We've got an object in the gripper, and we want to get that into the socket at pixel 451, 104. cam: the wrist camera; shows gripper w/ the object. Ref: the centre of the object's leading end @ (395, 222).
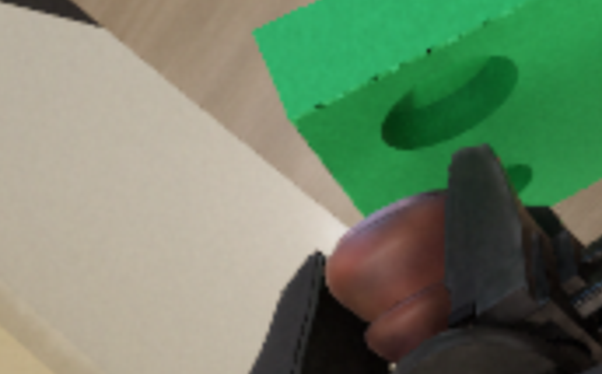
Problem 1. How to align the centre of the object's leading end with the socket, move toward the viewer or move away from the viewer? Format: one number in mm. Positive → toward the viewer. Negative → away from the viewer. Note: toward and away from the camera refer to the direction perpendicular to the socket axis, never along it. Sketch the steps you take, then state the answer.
Leading end at (395, 222), socket at (451, 104)
Gap along the axis ≈ 23.9 mm
Pushed straight in, it lands at (352, 129)
Its miss has a component of 23.6 px toward the viewer
Scale that way ≈ 1.92 px/mm
Offset = 23.6 / 1.92 = 12.3 mm
So: -12.3
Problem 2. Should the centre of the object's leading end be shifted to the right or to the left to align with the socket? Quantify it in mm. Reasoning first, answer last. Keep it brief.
Leading end at (395, 222), socket at (451, 104)
Gap along the axis ≈ 23.9 mm
Pushed straight in, it lands at (352, 129)
Its miss has a component of 99.6 px to the left
Scale that way ≈ 4.36 px/mm
Offset = 99.6 / 4.36 = 22.8 mm
So: 22.8 mm right
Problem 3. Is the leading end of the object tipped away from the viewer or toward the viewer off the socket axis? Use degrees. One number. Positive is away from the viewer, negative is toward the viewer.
-4
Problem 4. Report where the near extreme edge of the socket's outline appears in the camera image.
(438, 71)
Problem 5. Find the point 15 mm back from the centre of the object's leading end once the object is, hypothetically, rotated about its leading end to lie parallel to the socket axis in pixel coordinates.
(425, 288)
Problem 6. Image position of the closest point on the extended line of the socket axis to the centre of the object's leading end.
(497, 189)
